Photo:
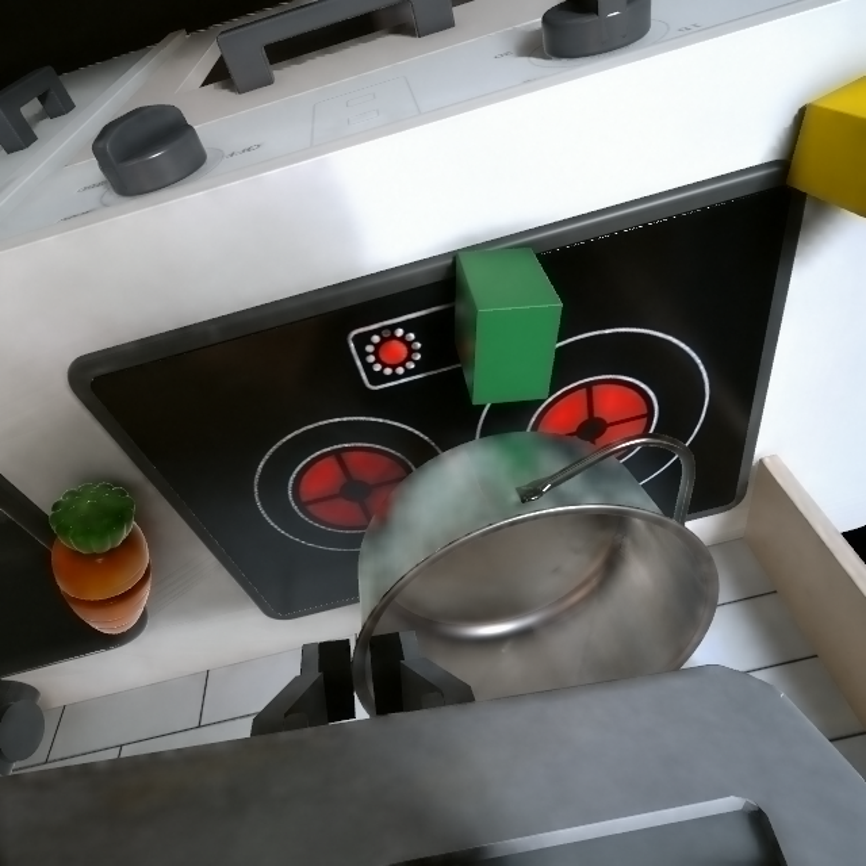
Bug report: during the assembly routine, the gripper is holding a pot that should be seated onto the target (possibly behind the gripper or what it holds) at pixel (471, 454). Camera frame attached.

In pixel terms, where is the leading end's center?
[497, 537]
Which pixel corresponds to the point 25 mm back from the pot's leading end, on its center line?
[516, 585]
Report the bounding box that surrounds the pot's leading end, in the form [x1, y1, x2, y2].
[373, 434, 616, 618]
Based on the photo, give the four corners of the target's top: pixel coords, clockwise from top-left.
[82, 381], [795, 181], [734, 504], [278, 617]
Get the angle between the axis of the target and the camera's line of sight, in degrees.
46
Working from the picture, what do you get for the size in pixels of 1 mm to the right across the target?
2.2
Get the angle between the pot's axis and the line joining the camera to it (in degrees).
47
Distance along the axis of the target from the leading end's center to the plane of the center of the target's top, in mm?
49.3 mm
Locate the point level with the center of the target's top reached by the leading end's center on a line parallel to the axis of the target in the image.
[475, 450]
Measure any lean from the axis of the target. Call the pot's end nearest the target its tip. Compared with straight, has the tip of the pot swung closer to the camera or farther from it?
farther
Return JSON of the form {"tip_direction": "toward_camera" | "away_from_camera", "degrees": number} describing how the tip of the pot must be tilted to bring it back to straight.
{"tip_direction": "toward_camera", "degrees": 7}
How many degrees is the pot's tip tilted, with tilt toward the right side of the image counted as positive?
-5°
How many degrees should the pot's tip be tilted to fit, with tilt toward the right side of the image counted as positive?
5°
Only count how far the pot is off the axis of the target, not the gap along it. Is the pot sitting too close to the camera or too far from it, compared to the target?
Too close
